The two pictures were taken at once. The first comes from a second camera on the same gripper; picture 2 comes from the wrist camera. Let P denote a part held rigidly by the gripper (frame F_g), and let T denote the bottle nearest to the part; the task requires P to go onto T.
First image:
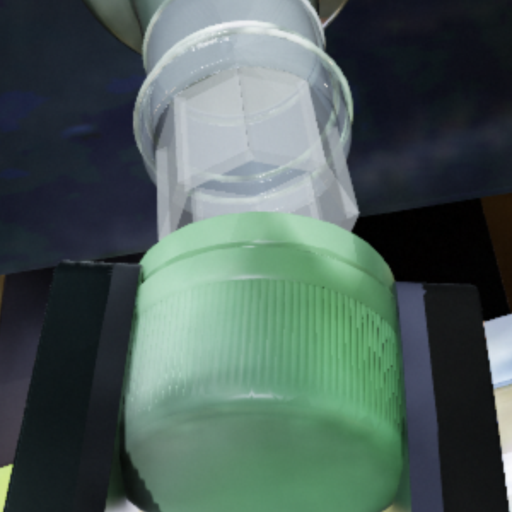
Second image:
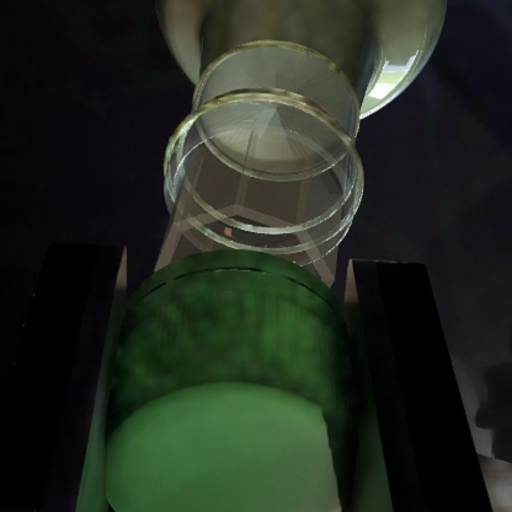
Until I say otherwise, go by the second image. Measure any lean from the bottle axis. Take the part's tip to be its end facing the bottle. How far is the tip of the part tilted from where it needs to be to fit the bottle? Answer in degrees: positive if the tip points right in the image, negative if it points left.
-6°
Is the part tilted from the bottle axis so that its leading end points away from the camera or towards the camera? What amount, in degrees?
Away, 8°
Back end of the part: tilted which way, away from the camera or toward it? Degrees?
Toward the camera, 8°
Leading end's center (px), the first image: [264, 295]
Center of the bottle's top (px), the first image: [259, 227]
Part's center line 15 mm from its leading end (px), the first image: [260, 441]
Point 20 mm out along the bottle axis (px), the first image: [280, 382]
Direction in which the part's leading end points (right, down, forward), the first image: [0.02, -0.70, 0.71]
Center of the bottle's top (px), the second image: [243, 275]
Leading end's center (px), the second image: [234, 344]
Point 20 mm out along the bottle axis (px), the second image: [215, 413]
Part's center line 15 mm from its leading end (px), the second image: [231, 447]
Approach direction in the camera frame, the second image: [0.15, -0.59, 0.79]
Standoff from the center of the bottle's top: 10 mm
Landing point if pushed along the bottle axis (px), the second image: [247, 279]
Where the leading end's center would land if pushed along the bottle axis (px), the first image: [254, 223]
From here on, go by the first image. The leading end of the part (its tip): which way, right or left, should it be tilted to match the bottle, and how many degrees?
Left, 8°
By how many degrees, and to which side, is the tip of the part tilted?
8° to the right
